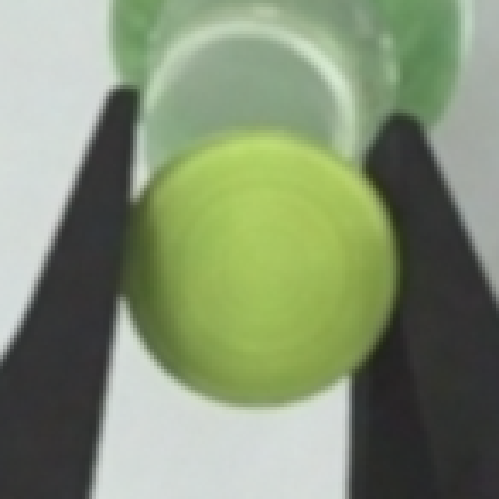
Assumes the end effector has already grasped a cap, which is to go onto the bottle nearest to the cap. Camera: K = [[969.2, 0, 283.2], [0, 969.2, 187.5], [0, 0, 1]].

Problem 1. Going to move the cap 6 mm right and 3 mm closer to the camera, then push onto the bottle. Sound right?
No. That move goes the wrong way. Tilt the cap's tail end 6° left and 31° farther from the camera, pivoting on its leading end. Move the cap 6 mm left and 3 mm closer to the camera. Then guide it straight on.
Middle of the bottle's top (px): (236, 155)
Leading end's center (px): (251, 260)
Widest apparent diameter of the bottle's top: 195 px
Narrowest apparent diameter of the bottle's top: 171 px
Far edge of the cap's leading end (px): (217, 387)
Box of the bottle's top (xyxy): [140, 62, 331, 239]
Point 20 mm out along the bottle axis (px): (207, 231)
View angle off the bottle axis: 28°
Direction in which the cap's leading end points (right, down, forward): [-0.15, -0.01, 0.99]
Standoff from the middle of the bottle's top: 19 mm
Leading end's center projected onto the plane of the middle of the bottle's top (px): (273, 185)
